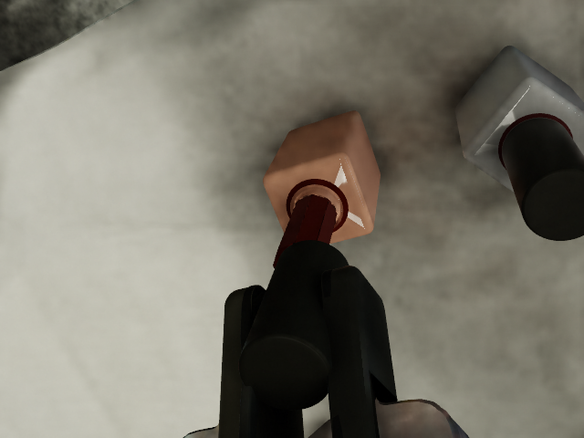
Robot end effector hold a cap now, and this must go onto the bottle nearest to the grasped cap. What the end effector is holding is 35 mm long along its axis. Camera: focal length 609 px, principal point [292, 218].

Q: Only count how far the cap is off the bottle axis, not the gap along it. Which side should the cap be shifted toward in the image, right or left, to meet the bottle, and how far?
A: Left, 3.9 mm
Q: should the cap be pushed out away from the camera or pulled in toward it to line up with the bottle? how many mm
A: pushed out away from the camera, 6.1 mm
